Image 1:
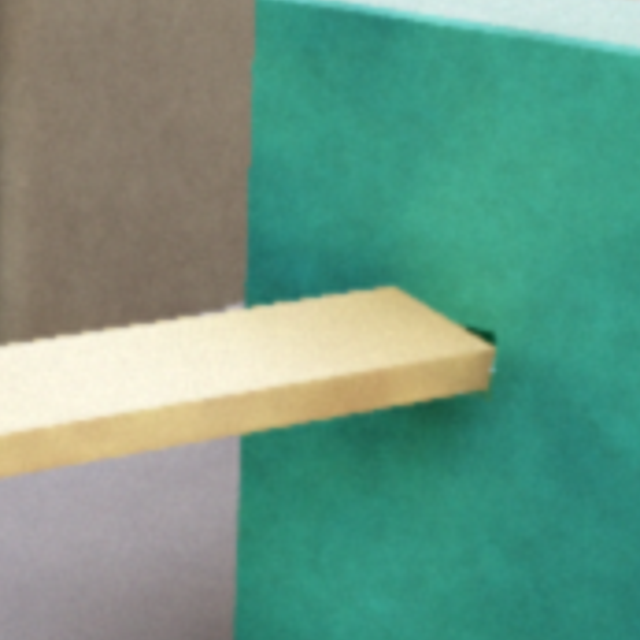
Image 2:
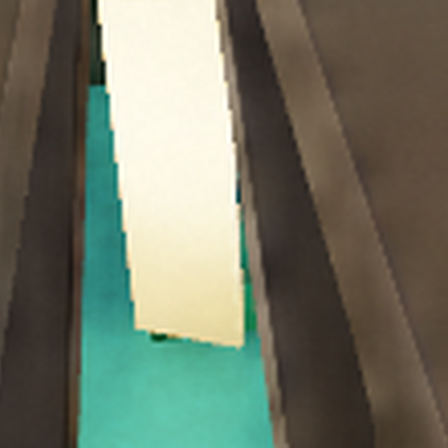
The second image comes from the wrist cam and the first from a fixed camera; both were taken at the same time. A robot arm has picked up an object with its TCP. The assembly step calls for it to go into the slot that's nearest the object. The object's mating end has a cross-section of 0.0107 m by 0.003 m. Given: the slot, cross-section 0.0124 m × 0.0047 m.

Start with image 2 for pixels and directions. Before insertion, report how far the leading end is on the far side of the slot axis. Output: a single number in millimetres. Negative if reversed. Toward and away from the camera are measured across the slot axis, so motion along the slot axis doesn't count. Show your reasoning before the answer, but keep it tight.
Image 2: leading end at (190, 325), slot at (209, 311)
Image 1: leading end at (443, 336), slot at (426, 352)
Let g be the gap along the axis, d the offset away from image 2's camera, and s the offset to the right in image 2
s ≈ -2.0 mm
In image 2 it looks -1.0 mm out along the axis: 0.53 g + 0.85 d + 0.01 s = -1.0
In image 1 it looks -0.8 mm across the axis (down is positive): 0.95 d - 0.31 s = -0.8
Solving: g = 0.5 mm, d = -1.5 mm
Answer: -1.5

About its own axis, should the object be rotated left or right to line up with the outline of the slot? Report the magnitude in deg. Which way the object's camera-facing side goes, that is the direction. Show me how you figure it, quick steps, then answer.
Across its leading end, its midline runs from (139, 318) to (242, 332)
Matched to the slot, that would run from (138, 331) to (242, 319)
So it's rolled about 14° left
Answer: 14° right

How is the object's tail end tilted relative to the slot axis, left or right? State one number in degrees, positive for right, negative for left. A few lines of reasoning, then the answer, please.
Leading end at (190, 325)
30 mm back along its center line: (174, 119)
If it were straight, that would be at (169, 119)
The difference has a component of 4.8 px right
At about 10.78 px/mm, that's 4.8 / 10.78 = 0.4 mm
Its tail end leans asin(0.4 / 30) = 1° that way, so its leading end points left
Answer: 1

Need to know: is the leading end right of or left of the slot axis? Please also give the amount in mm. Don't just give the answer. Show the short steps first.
Leading end at (190, 325), slot at (209, 311)
Gap along the axis ≈ 0.6 mm
Pushed straight in, it lands at (191, 328)
Its miss has a component of 19.9 px left
Scale that way ≈ 9.82 px/mm
Offset = 19.9 / 9.82 = 2.0 mm
Answer: 2.0 mm left
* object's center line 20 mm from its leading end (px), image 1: (229, 371)
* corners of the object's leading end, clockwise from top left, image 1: (394, 285), (503, 347), (493, 388), (385, 326)
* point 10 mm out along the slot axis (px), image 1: (323, 369)
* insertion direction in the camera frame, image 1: [0.72, -0.11, 0.68]
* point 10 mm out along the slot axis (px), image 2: (203, 247)
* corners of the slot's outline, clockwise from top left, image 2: (147, 295), (265, 281), (273, 327), (151, 342)
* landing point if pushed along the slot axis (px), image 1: (449, 335)

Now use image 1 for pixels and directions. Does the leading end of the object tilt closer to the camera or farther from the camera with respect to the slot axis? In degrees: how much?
1° closer

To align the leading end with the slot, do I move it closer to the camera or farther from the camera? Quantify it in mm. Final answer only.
2.4 mm farther

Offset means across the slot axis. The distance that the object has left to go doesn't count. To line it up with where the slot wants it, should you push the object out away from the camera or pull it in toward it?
Push out
